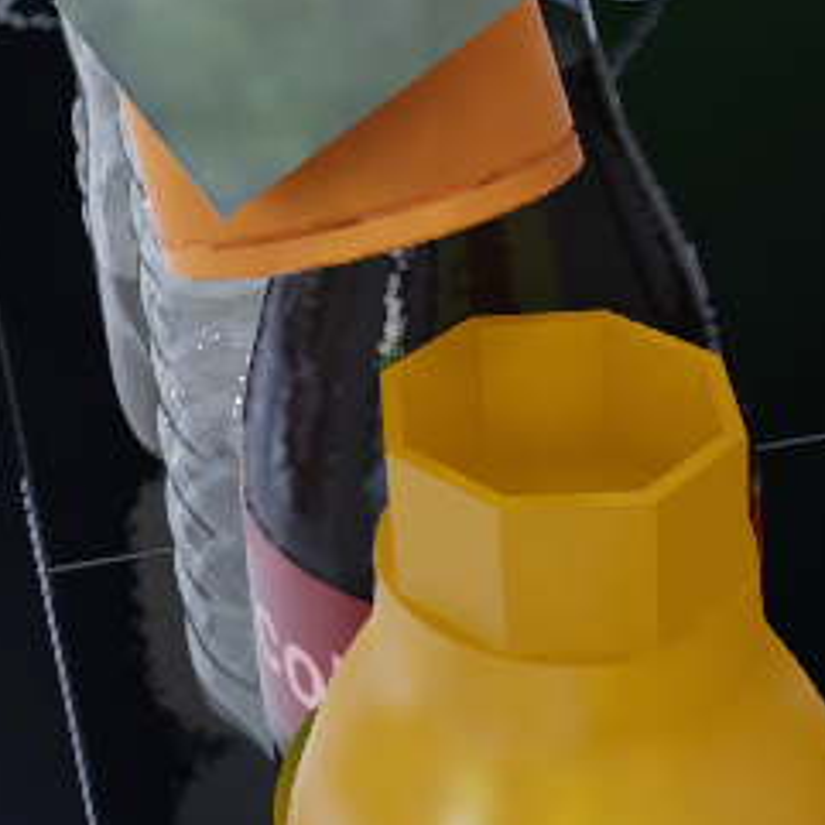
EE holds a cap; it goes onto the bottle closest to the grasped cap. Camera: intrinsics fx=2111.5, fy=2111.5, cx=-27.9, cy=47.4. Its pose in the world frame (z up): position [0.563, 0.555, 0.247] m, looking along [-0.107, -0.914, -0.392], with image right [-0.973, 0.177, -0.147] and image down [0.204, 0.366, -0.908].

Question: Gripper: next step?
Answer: Tilt the cap's upper end 11.8° right and 18.6° toward the camera, pivoting on its bottom. Move the cap 12 mm right and 9 mm toward the camera. Then push it straight on.
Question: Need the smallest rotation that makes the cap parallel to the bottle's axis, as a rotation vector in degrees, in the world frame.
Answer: [-21, -5, 0]
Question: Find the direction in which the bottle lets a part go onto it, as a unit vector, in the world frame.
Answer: [0.00, 0.00, -1.00]
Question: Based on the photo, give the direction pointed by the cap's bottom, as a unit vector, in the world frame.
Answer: [-0.08, 0.36, -0.93]
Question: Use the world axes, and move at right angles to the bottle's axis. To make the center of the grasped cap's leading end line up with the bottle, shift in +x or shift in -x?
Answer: -x
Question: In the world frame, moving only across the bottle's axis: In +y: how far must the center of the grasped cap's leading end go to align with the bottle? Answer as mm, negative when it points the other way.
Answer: 13
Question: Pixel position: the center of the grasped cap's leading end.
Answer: (372, 218)
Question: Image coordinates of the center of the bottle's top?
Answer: (555, 402)
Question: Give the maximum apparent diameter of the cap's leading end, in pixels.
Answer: 429
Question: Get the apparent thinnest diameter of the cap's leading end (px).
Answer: 72
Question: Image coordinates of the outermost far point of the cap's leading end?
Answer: (391, 180)
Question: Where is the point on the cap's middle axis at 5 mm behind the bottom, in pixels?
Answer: (354, 155)
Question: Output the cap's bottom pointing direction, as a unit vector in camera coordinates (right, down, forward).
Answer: [0.28, 0.96, 0.04]
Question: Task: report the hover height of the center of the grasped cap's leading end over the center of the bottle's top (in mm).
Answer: 11
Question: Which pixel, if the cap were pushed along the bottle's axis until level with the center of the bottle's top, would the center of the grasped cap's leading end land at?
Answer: (383, 344)
